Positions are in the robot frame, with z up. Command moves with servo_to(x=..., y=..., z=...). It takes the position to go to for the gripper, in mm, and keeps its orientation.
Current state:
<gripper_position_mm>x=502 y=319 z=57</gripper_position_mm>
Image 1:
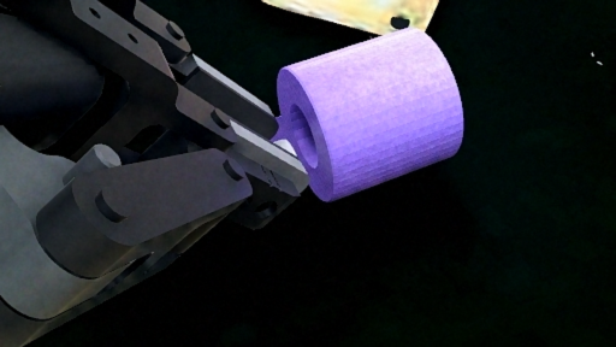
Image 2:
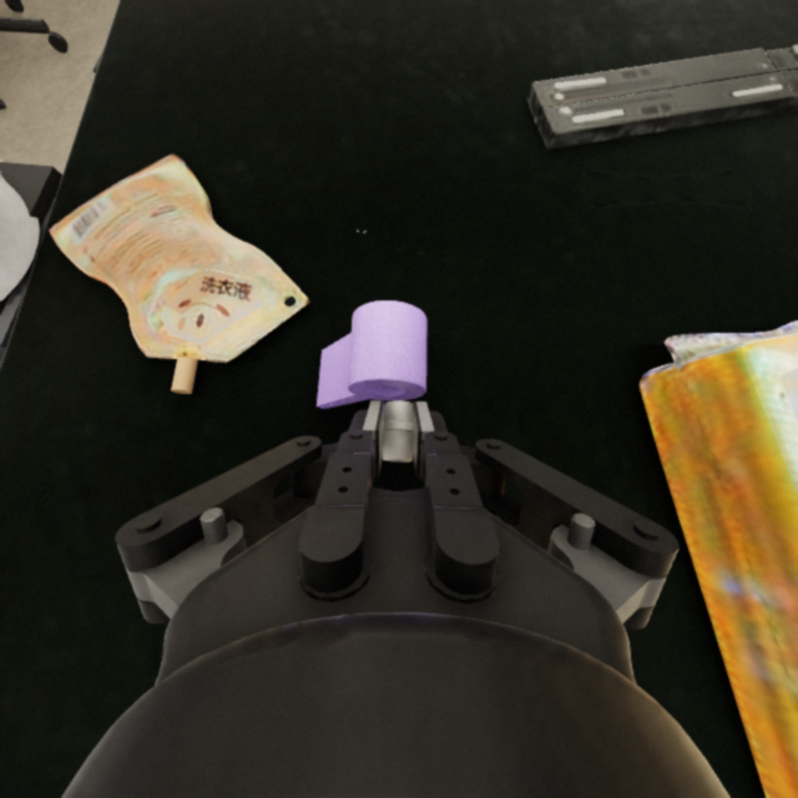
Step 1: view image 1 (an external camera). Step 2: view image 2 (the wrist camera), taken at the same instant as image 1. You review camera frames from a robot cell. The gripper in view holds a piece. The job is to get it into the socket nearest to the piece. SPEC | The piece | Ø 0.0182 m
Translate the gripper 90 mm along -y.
servo_to(x=502, y=229, z=57)
